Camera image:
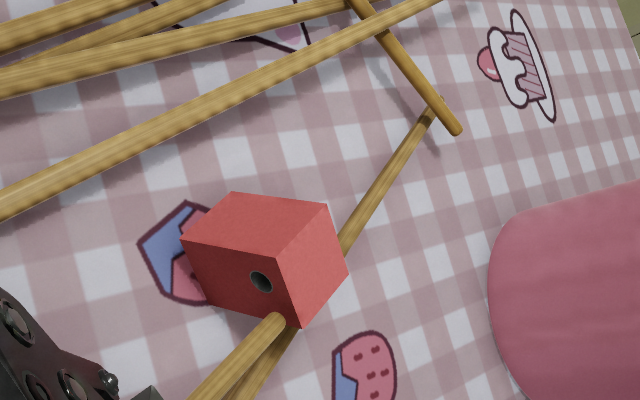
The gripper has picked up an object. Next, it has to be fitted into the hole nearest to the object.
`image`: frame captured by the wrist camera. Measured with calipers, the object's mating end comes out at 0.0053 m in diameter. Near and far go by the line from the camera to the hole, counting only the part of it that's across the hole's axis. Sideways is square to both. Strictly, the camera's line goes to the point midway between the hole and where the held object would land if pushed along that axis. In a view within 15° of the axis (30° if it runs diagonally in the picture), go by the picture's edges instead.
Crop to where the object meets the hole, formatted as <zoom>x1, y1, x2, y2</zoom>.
<zoom>170, 220, 350, 400</zoom>
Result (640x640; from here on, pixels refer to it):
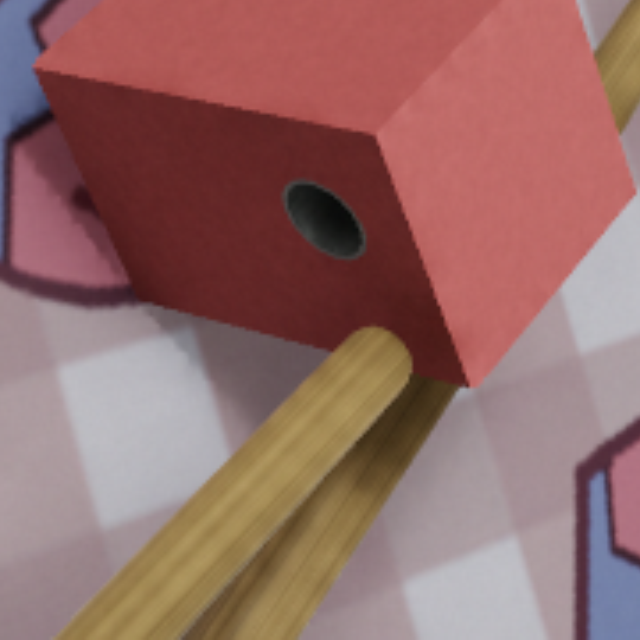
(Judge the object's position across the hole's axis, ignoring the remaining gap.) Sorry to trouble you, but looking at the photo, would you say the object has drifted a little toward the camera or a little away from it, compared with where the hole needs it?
away
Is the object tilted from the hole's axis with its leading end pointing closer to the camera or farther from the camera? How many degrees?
11° farther
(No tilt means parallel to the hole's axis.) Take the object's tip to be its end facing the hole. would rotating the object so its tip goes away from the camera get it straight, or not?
no
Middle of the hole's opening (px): (324, 220)
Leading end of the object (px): (387, 351)
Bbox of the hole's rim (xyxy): [287, 183, 361, 256]
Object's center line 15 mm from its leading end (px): (267, 478)
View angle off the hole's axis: 59°
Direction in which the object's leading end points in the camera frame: [0.48, -0.43, 0.77]
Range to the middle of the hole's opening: 17.8 cm
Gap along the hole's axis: 2.3 mm
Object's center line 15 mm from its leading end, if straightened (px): (256, 502)
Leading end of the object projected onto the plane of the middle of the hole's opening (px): (405, 329)
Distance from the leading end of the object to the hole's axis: 9.9 mm
